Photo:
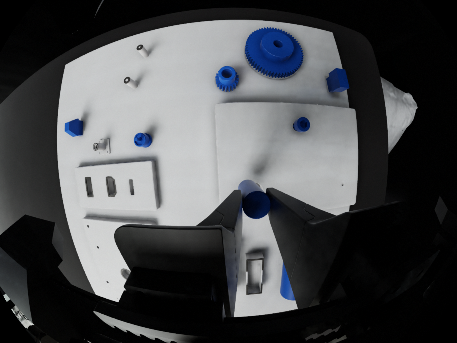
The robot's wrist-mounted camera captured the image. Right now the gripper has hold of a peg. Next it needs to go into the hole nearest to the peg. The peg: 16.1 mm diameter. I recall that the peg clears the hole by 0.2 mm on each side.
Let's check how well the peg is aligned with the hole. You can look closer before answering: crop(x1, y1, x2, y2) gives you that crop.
crop(210, 150, 310, 250)
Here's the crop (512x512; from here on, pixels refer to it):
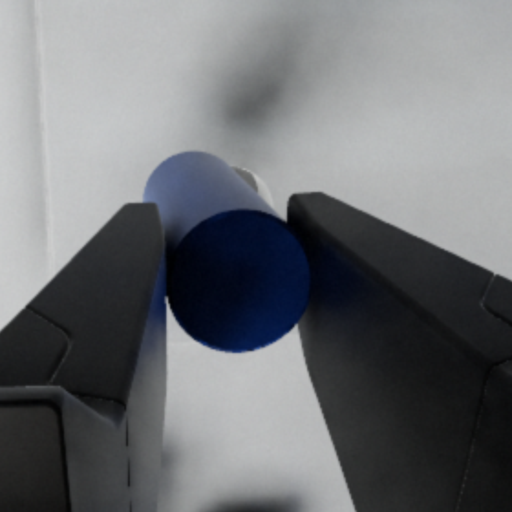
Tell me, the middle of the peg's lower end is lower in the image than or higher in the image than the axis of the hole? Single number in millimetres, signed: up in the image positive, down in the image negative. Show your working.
Leading end at (192, 200), hole at (225, 213)
Gap along the axis ≈ 13.5 mm
Pushed straight in, it lands at (184, 184)
Its miss has a component of 29.2 px up in the image
Scale that way ≈ 5.57 px/mm
Offset = 29.2 / 5.57 = 5.2 mm
=> 5.2
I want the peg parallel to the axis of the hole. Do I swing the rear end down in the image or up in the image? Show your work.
Leading end at (192, 200)
30 mm back along its center line: (217, 242)
If it were straight, that would be at (218, 248)
The difference has a component of 6.1 px up in the image
At about 7.53 px/mm, that's 6.1 / 7.53 = 0.8 mm
Its rear end leans asin(0.8 / 30) = 2° that way, so its leading end points down in the image
=> Down
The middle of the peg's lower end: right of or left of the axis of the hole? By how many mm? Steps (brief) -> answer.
Leading end at (192, 200), hole at (225, 213)
Gap along the axis ≈ 13.5 mm
Pushed straight in, it lands at (184, 184)
Its miss has a component of 42.2 px left
Scale that way ≈ 5.64 px/mm
Offset = 42.2 / 5.64 = 7.5 mm
=> Left, 7.5 mm
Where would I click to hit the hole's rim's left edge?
(178, 213)
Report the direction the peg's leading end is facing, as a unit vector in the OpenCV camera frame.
[0.00, -0.08, 1.00]
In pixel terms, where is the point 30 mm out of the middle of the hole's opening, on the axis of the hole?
(255, 258)
